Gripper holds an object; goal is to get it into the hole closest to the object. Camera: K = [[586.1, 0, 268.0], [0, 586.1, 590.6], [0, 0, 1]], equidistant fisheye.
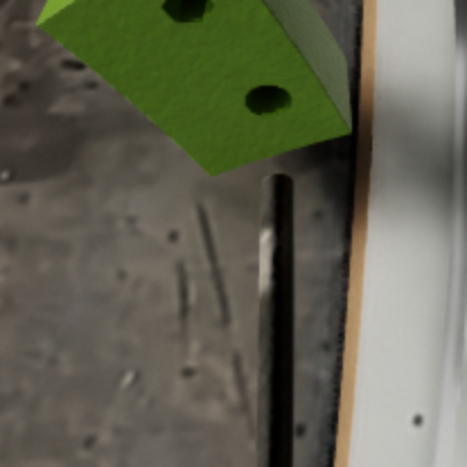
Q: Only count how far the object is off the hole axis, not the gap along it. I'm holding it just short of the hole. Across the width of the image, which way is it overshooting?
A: To the right.
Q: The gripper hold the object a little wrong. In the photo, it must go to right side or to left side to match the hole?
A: Left side
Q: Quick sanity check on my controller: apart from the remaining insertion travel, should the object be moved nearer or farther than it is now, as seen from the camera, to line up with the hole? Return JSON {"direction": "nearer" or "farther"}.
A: {"direction": "nearer"}
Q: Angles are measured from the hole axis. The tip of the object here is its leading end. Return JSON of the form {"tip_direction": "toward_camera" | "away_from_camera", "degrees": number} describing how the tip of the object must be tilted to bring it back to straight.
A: {"tip_direction": "away_from_camera", "degrees": 2}
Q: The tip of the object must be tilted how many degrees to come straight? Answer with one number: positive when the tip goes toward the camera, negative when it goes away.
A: -2°
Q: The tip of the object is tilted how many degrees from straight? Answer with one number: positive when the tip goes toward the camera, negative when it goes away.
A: +2°
